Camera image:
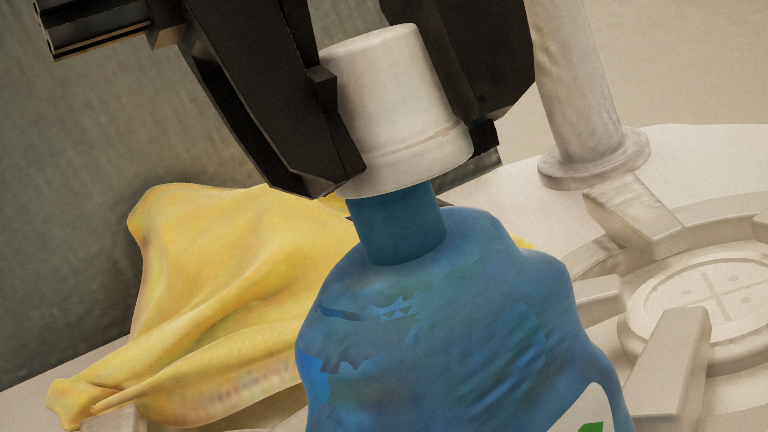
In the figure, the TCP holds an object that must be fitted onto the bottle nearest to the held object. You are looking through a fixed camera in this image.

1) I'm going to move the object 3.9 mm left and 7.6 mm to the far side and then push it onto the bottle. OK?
Not yet. Tilt the object's upper end 10° to the near side, pivoting on its lower end. Then make that move, and guide it straight on.

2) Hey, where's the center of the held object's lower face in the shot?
(405, 173)

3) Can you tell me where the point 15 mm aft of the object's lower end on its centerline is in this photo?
(378, 90)

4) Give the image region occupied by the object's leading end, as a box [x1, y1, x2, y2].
[336, 148, 474, 200]

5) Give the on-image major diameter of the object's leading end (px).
146

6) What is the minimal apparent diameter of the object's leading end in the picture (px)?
28

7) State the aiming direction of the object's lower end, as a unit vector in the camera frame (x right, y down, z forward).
[0.31, 0.93, 0.21]

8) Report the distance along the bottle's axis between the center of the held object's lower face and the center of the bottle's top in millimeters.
3.5 mm

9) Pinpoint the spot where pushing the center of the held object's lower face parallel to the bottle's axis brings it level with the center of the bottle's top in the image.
(411, 191)
